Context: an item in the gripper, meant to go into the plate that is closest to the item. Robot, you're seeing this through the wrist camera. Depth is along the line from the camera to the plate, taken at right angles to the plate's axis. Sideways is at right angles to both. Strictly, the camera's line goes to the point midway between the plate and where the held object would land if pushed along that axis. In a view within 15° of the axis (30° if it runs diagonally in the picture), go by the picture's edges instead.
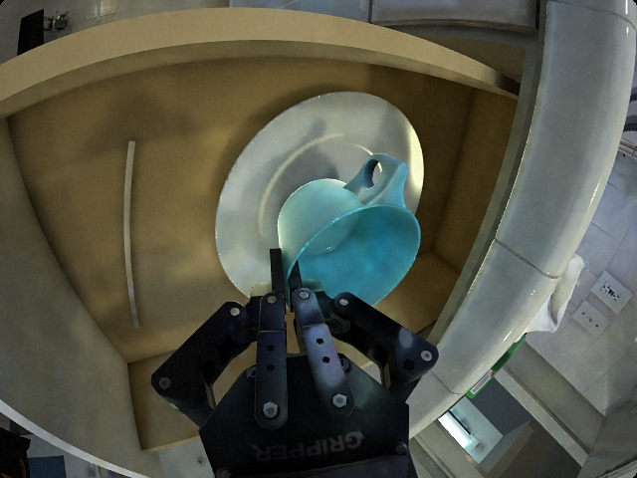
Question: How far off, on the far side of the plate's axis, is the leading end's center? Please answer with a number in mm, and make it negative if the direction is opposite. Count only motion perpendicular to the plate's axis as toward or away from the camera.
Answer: -27.5

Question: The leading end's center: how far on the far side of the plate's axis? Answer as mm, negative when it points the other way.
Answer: -27.5

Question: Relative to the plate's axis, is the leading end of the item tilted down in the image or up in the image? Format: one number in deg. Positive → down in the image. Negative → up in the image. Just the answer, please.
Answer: -6

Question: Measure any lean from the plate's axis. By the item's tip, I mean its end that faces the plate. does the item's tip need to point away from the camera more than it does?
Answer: no

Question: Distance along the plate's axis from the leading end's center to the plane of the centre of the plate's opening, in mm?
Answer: 5.5 mm

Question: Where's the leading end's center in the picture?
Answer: (317, 216)

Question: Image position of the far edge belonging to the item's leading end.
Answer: (339, 235)

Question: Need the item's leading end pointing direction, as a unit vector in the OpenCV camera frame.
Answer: [-0.40, -0.58, 0.71]

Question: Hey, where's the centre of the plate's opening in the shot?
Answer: (338, 222)

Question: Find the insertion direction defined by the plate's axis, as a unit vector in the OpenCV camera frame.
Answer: [-0.50, -0.51, 0.70]

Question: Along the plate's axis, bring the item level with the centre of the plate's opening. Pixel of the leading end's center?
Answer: (314, 213)

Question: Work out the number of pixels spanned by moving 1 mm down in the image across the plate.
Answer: 1.1
